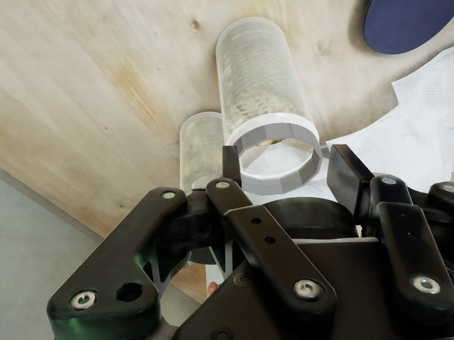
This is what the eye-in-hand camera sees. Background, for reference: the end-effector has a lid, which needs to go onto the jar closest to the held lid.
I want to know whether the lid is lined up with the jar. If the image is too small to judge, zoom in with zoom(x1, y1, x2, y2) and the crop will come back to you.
zoom(170, 110, 360, 300)
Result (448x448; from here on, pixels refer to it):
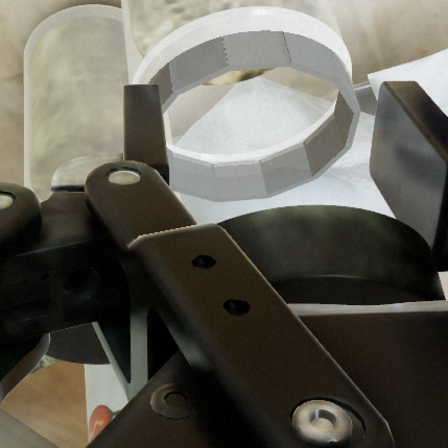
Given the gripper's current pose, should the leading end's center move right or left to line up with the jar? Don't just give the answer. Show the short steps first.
Leading end at [289, 285], jar at [250, 139]
Gap along the axis ≈ 33.0 mm
Pushed straight on, it lands at [255, 144]
Its miss has a component of 4.0 px right
Scale that way ≈ 4.97 px/mm
Offset = 4.0 / 4.97 = 0.8 mm
So: Left
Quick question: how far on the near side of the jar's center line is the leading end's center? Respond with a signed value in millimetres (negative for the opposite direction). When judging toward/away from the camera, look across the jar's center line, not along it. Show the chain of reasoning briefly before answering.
Leading end at [289, 285], jar at [250, 139]
Gap along the axis ≈ 33.0 mm
Pushed straight on, it lands at [255, 144]
Its miss has a component of 5.5 px to the far side
Scale that way ≈ 3.03 px/mm
Offset = 5.5 / 3.03 = 1.8 mm
So: -1.8
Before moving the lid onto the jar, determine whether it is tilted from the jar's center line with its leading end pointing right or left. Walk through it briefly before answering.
Leading end at [289, 285]
10 mm back along its center line: [297, 336]
If it were straight, that would be at [301, 336]
The difference has a component of 3.7 px left
At about 5.89 px/mm, that's 3.7 / 5.89 = 0.6 mm
Its rear end leans asin(0.6 / 10) = 3° that way, so its leading end points right
So: Right
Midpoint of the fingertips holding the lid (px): [263, 123]
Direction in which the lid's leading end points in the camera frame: [-0.03, -0.77, 0.64]
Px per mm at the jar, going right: 5.0
